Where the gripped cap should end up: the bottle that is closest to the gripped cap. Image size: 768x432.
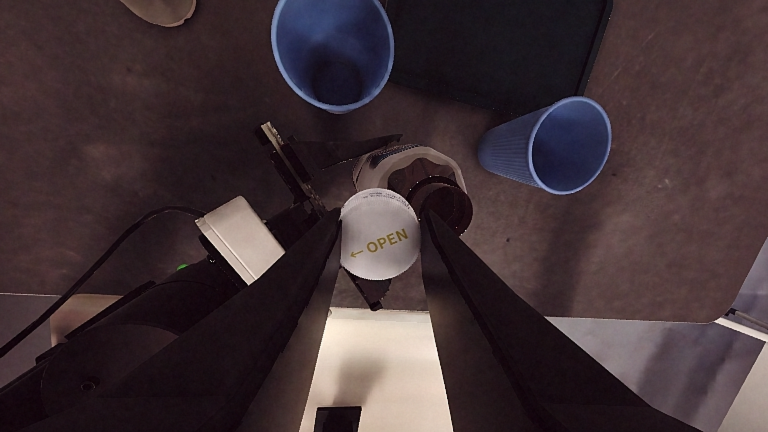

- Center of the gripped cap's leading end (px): (377, 225)
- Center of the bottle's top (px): (446, 214)
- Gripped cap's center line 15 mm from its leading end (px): (377, 243)
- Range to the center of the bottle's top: 10.9 cm
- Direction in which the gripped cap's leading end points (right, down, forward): [-0.03, -0.36, 0.93]
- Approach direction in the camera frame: [-0.17, -0.23, 0.96]
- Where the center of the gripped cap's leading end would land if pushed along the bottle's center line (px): (375, 221)
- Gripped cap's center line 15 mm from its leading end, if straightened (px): (383, 238)
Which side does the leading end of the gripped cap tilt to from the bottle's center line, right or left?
Right
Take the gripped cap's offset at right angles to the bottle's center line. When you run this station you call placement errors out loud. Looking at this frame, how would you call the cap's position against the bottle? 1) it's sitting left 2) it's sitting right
1
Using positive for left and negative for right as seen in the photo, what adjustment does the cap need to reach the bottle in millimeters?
-30.9 mm
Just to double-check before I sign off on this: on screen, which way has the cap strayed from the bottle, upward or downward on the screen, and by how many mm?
Downward, 1.7 mm
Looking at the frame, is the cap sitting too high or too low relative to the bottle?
Too low
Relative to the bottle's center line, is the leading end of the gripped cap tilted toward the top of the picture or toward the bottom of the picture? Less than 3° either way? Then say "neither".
Up
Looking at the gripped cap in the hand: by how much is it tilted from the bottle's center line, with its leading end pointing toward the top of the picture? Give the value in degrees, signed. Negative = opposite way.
7.3
